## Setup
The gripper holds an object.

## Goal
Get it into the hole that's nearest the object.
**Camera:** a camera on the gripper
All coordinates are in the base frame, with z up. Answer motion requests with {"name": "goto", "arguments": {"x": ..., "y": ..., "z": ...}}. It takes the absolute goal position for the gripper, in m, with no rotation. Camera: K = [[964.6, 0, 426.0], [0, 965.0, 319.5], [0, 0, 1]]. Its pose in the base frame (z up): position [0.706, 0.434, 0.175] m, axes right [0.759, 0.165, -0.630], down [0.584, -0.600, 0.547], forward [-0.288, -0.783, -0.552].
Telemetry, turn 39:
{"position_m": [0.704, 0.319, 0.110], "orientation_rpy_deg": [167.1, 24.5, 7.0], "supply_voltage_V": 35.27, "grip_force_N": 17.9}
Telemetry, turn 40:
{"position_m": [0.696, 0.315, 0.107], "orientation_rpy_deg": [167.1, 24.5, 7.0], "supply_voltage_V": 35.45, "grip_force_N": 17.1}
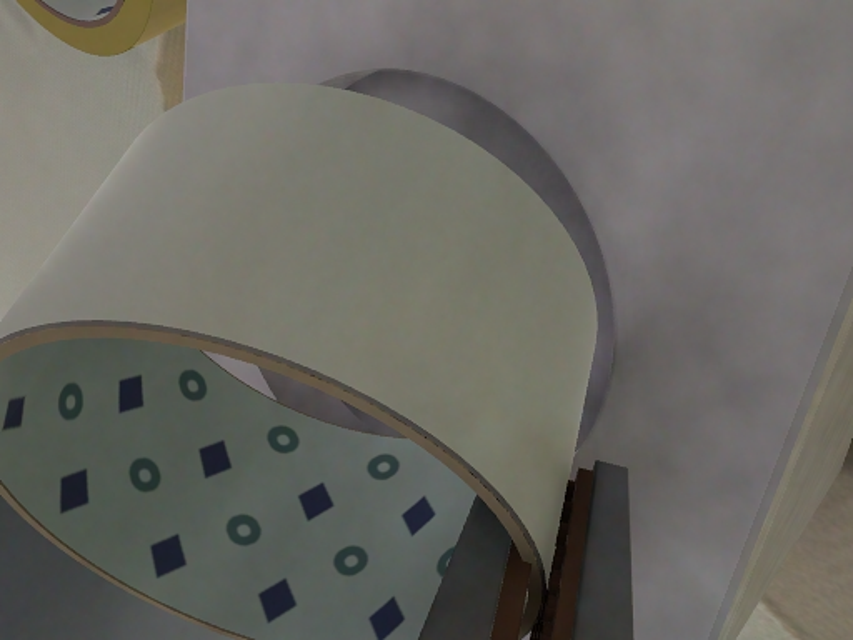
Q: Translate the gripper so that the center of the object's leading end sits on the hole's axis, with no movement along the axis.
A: {"name": "goto", "arguments": {"x": 0.695, "y": 0.303, "z": 0.111}}

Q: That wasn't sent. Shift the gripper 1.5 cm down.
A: {"name": "goto", "arguments": {"x": 0.696, "y": 0.315, "z": 0.092}}
